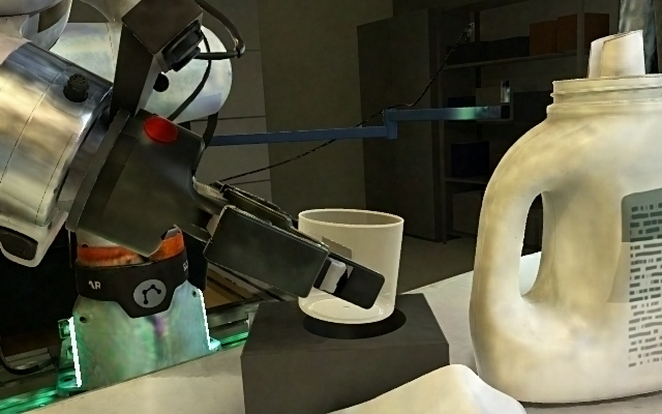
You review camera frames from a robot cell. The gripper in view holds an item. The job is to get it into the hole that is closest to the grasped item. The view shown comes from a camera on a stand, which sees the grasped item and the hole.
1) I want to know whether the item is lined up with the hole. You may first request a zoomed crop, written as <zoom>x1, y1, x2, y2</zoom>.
<zoom>270, 160, 480, 370</zoom>
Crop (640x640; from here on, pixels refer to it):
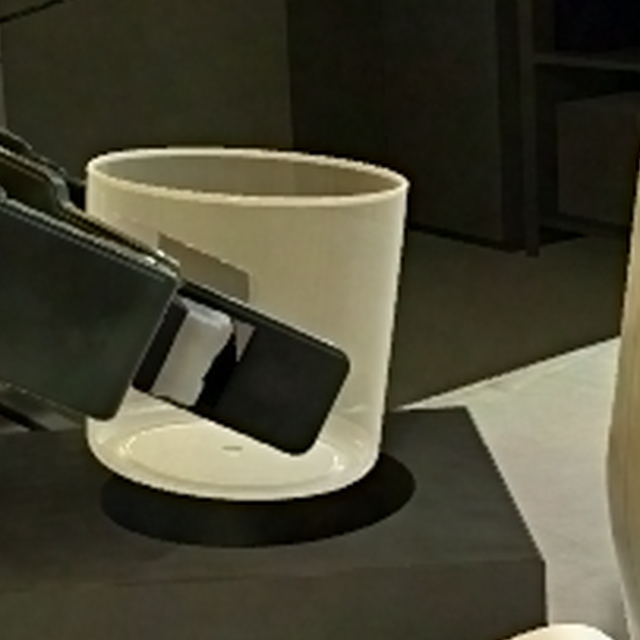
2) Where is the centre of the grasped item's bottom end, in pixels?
[231, 458]
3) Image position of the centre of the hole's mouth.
[256, 487]
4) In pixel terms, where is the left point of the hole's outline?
[98, 495]
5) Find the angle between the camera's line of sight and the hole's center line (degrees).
70
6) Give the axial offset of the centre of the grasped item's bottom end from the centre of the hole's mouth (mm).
5.7
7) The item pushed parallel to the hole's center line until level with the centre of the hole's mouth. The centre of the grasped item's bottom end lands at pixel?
[233, 484]
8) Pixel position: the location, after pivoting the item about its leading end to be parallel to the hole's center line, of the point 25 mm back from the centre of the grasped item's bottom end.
[224, 340]
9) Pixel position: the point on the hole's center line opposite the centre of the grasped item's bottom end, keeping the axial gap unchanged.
[254, 460]
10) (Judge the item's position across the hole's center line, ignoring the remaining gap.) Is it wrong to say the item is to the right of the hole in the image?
Yes
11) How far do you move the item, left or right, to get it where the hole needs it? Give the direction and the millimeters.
4.7 mm right
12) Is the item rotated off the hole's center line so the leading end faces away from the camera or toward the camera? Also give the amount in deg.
2 degrees toward
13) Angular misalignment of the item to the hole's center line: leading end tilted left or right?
left
